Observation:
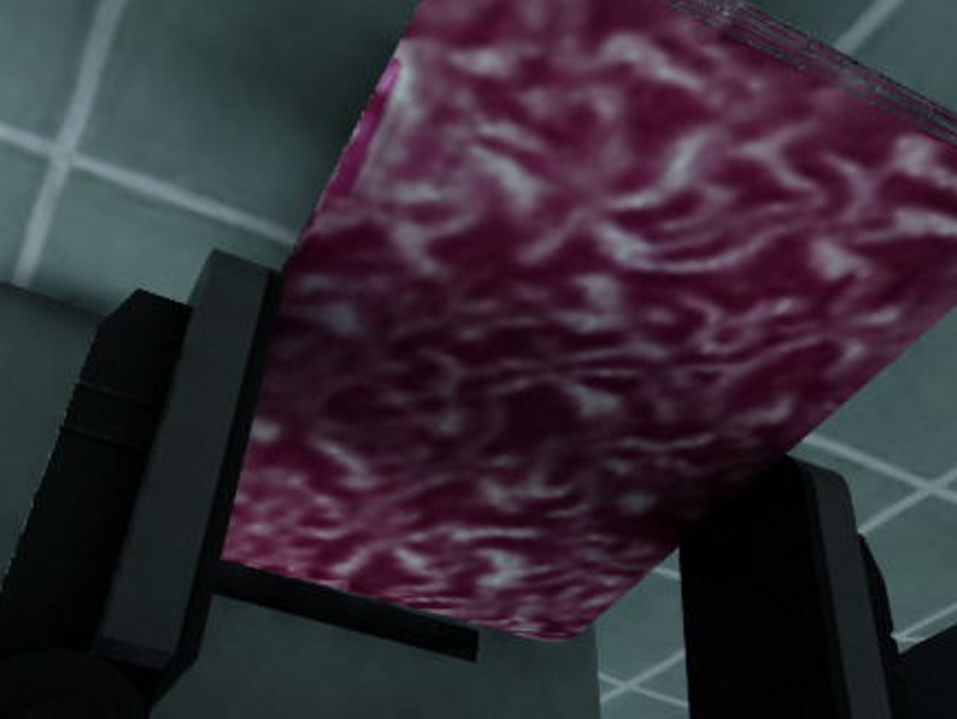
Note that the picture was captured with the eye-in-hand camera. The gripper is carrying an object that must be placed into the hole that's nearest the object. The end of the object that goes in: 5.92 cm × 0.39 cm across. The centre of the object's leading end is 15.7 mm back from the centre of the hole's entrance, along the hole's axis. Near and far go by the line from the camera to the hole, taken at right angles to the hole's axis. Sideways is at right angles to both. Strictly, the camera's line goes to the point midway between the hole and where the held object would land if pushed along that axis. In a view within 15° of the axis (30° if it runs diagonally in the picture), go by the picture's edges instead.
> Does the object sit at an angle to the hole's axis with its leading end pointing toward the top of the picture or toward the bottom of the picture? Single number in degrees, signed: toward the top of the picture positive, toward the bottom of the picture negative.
-4
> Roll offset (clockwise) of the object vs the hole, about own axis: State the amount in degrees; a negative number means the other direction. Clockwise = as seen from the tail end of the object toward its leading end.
1
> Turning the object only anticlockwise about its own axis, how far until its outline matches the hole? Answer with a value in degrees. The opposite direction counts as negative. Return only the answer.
1
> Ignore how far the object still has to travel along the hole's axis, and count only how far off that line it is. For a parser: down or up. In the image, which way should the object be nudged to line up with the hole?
up
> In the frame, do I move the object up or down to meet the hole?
up
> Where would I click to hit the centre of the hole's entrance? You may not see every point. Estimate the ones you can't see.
(293,596)
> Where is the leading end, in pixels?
(366,583)
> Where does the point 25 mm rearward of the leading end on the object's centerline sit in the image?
(452,482)
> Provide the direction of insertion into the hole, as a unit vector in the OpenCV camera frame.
[-0.50, 0.58, 0.64]
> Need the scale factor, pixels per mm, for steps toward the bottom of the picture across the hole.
7.1
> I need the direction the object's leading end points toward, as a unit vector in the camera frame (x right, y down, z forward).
[-0.46, 0.64, 0.62]
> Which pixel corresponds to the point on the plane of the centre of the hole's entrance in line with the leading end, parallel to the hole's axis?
(318,629)
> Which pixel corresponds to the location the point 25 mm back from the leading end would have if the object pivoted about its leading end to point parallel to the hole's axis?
(460,494)
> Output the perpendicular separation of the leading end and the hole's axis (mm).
5.7
